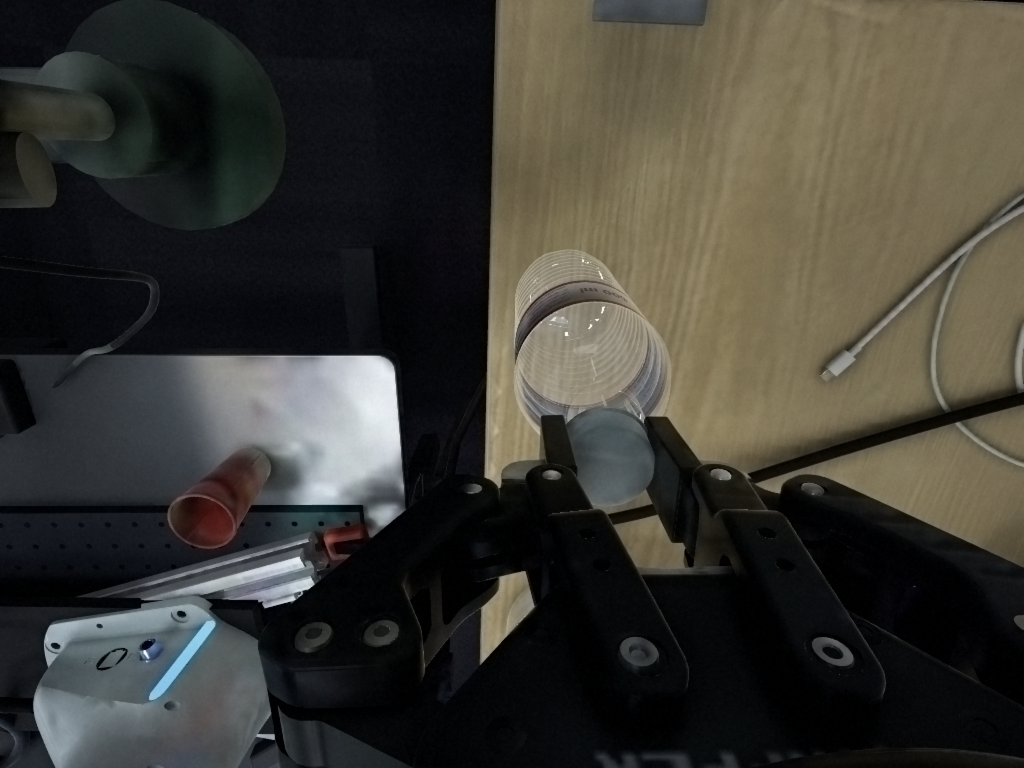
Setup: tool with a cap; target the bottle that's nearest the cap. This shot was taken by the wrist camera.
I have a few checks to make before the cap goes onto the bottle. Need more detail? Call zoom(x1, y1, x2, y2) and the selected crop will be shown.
zoom(530, 360, 680, 510)
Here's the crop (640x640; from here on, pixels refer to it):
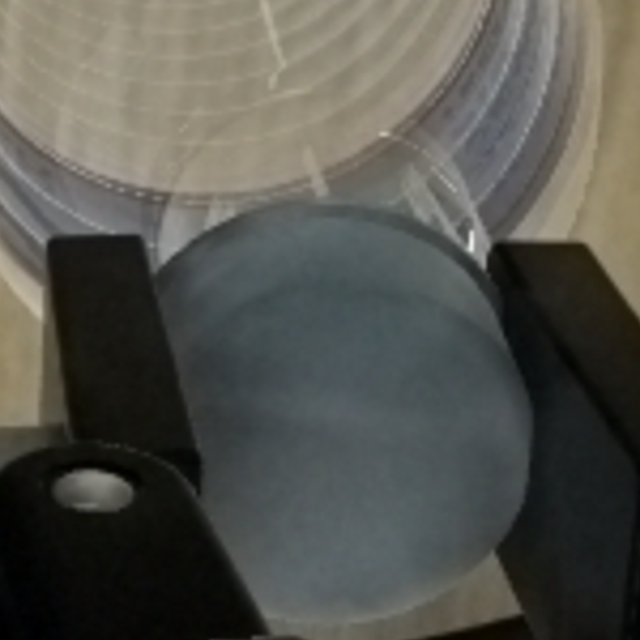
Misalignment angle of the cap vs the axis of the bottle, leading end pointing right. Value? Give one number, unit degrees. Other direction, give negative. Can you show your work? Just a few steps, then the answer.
Leading end at (312, 377)
10 mm back along its center line: (335, 450)
If it were straight, that would be at (333, 450)
The difference has a component of 1.7 px right
At about 14.69 px/mm, that's 1.7 / 14.69 = 0.1 mm
Its rear end leans asin(0.1 / 10) = 1° that way, so its leading end points left
So: -1
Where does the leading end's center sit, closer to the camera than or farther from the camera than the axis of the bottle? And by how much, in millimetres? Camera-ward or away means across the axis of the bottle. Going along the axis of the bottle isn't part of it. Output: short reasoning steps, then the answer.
Leading end at (312, 377), bottle at (342, 320)
Gap along the axis ≈ 10.5 mm
Pushed straight on, it lands at (292, 309)
Its miss has a component of 24.7 px closer to the camera
Scale that way ≈ 11.45 px/mm
Offset = 24.7 / 11.45 = 2.2 mm
So: closer, 2.2 mm
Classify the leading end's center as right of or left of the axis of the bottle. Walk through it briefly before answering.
Leading end at (312, 377), bottle at (342, 320)
Gap along the axis ≈ 10.5 mm
Pushed straight on, it lands at (292, 309)
Its miss has a component of 44.1 px left
Scale that way ≈ 13.14 px/mm
Offset = 44.1 / 13.14 = 3.4 mm
So: left
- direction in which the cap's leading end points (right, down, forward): [0.00, -0.39, 0.92]
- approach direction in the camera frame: [0.01, -0.39, 0.92]
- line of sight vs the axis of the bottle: 30°
